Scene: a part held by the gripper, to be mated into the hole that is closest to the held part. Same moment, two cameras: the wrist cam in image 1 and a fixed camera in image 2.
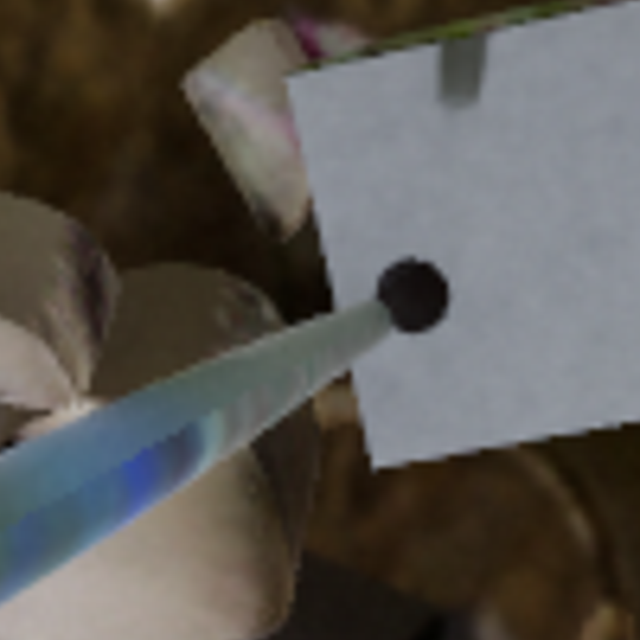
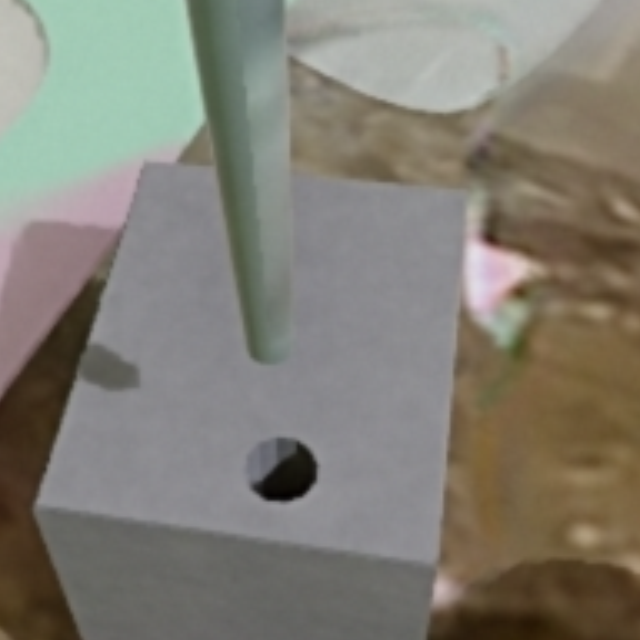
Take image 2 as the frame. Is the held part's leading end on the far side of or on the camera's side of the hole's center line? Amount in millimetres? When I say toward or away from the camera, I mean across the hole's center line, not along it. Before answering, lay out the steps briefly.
Image 2: leading end at [270, 345], hole at [280, 469]
Image 1: leading end at [370, 322], hole at [412, 296]
Let g be the gap along the axis, d the offset away from image 2's camera, and s the offset to the right in image 2
s ≈ -0.3 mm
In image 2 it looks 8.9 mm out along the axis: 0.5 g + 0.87 d = 8.9
In image 1 it looks 3.7 mm out along the axis: 0.25 g - 0.95 d + 0.18 s = 3.7
Solving: g = 16.9 mm, d = 0.5 mm
Final answer: Far side, 0.5 mm
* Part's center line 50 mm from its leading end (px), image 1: [189, 431]
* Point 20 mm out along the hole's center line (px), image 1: [356, 334]
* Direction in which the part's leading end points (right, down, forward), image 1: [0.27, -0.13, 0.95]
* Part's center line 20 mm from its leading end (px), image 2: [253, 149]
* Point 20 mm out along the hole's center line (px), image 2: [273, 325]
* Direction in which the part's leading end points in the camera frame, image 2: [0.09, 0.66, 0.75]
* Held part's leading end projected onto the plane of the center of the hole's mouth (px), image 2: [276, 463]
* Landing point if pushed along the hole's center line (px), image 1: [417, 290]
